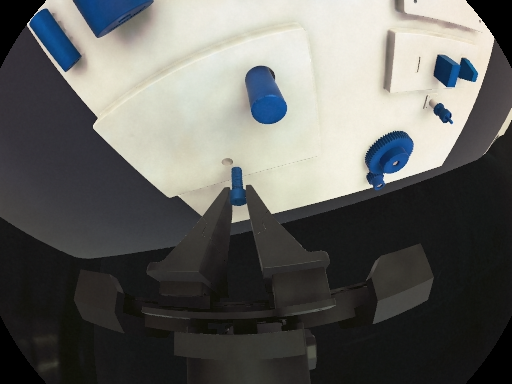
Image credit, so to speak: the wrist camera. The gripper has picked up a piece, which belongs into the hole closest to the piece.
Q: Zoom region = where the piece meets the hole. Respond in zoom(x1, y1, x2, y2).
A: zoom(180, 110, 280, 210)
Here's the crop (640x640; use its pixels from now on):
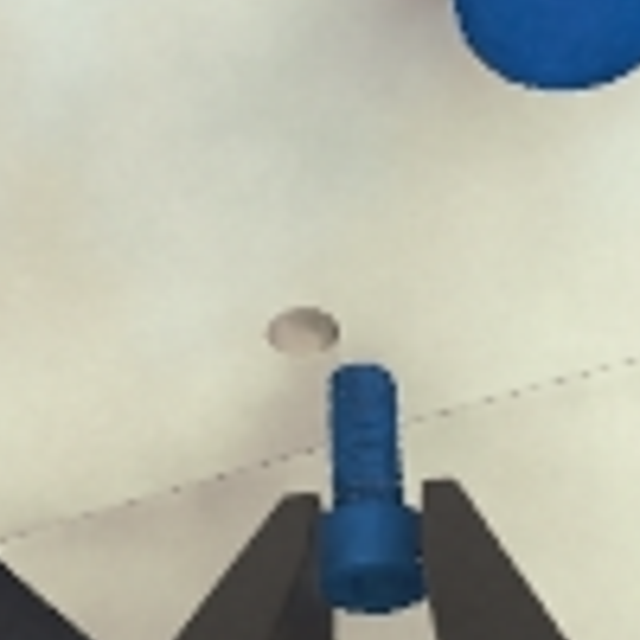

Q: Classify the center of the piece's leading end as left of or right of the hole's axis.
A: right

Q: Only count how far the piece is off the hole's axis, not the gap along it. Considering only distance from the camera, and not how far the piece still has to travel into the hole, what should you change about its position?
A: Move it farther from the camera

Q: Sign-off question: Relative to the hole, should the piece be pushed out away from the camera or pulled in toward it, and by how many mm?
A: Out away from the camera, 2.4 mm
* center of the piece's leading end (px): (362, 381)
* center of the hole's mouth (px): (302, 334)
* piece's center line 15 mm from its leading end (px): (369, 487)
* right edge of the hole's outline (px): (338, 332)
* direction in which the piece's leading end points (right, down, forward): [-0.11, -0.86, 0.50]
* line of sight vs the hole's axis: 47°
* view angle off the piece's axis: 53°
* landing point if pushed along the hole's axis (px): (358, 318)
